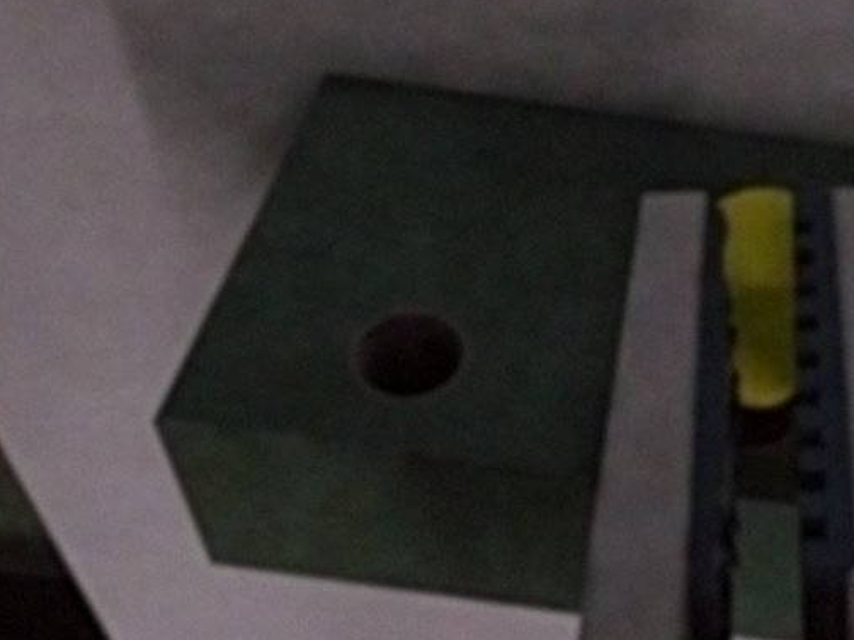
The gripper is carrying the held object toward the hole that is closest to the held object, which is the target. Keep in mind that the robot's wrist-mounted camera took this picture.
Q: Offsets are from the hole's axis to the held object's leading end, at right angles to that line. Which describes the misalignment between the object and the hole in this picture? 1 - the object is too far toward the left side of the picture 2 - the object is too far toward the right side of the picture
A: 2
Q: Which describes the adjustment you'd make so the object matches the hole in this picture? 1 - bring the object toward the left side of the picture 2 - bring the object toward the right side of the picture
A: 1
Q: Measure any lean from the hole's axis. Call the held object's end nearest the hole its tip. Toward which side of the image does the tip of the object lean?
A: Right
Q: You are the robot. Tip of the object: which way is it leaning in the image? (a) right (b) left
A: a
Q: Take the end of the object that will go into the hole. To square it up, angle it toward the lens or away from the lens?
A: Toward the lens
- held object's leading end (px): (758, 381)
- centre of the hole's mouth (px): (747, 401)
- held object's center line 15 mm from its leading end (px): (762, 296)
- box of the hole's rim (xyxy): [695, 358, 800, 446]
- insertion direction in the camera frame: [-0.10, 0.67, 0.73]
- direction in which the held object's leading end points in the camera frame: [0.04, 0.65, 0.75]
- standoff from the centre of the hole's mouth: 4 mm
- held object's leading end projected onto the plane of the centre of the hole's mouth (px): (753, 401)
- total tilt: 8°
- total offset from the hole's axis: 1 mm
